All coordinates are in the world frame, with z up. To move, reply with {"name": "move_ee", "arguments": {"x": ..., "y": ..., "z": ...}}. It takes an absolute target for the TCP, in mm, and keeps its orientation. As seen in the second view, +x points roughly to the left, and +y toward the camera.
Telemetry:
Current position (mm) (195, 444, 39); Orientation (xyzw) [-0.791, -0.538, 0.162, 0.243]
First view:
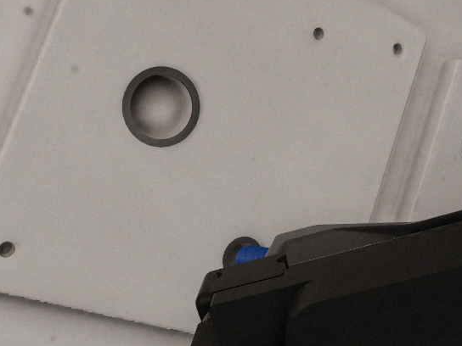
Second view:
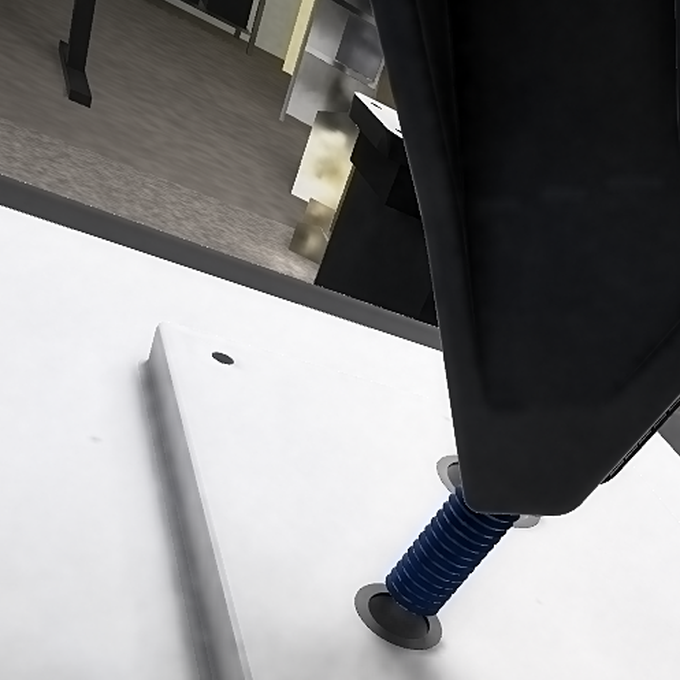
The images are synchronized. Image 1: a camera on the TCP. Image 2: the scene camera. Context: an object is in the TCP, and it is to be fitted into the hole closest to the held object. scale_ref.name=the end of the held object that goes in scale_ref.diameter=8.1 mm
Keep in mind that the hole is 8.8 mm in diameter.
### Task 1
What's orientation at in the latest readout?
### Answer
[-0.791, -0.538, 0.162, 0.243]
